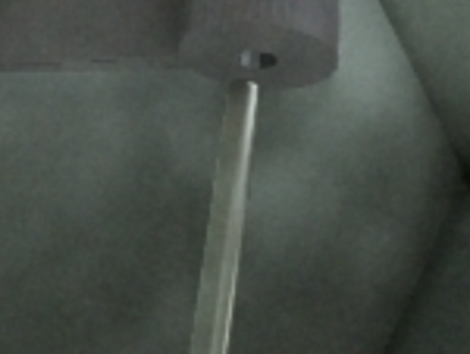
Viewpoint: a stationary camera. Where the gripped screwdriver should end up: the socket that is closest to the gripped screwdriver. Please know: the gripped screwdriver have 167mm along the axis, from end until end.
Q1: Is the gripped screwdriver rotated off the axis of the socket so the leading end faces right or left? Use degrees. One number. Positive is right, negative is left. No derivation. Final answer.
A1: +1
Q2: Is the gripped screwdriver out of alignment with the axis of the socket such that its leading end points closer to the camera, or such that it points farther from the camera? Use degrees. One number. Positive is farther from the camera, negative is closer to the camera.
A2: 0
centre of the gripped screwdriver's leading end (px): (246, 82)
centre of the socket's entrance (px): (257, 60)
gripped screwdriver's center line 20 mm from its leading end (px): (226, 227)
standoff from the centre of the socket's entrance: 2.8 mm
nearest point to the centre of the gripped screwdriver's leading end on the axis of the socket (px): (255, 79)
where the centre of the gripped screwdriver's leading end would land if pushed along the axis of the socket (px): (248, 63)
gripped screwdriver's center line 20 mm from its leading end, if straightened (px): (230, 227)
